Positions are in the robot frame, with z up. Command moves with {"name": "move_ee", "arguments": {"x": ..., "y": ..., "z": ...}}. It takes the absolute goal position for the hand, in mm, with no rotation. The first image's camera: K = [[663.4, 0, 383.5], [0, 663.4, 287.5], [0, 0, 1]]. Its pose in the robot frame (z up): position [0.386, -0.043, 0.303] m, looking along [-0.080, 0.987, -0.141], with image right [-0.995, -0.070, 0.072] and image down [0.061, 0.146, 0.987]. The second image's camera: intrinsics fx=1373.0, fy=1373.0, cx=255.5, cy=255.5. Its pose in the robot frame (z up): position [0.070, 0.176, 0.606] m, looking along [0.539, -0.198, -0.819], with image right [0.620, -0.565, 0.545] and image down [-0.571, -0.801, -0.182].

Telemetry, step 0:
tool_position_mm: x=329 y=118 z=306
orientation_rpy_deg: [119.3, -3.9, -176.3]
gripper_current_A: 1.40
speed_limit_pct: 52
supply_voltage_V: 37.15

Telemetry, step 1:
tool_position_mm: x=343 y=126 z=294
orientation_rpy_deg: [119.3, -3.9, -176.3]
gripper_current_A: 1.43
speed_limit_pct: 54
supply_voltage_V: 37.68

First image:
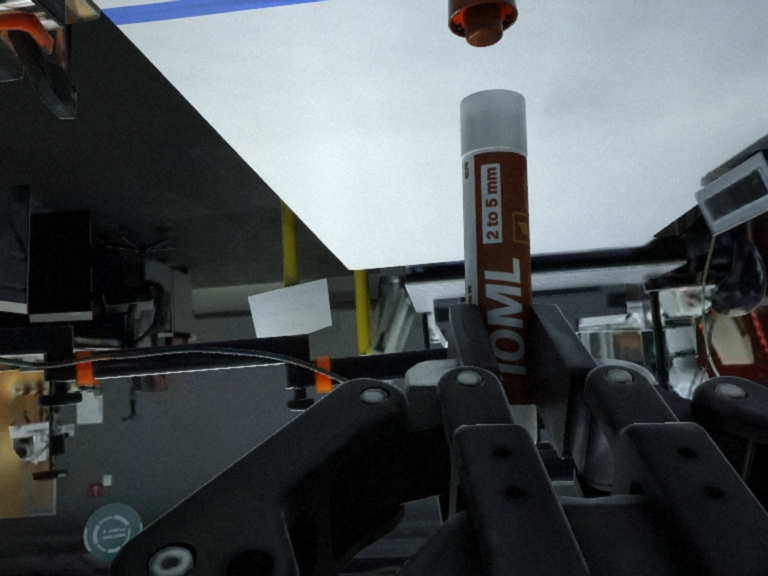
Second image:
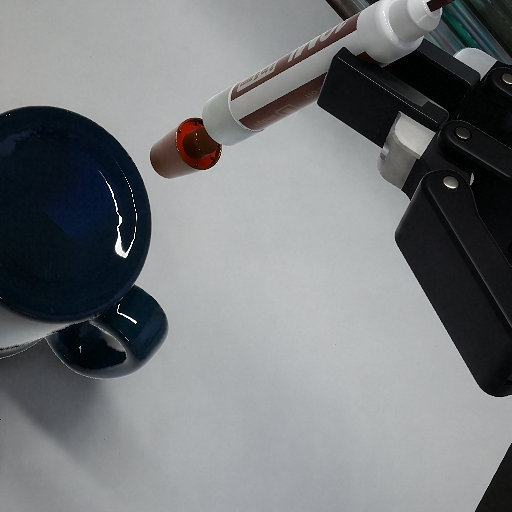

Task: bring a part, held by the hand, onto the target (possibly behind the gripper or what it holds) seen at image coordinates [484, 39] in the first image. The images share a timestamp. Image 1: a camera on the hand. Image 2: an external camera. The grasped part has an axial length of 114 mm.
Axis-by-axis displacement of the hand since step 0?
x=14 y=8 z=-12
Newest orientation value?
[119.3, -3.9, -176.3]
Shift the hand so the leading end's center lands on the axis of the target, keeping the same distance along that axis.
{"name": "move_ee", "arguments": {"x": 344, "y": 123, "z": 294}}
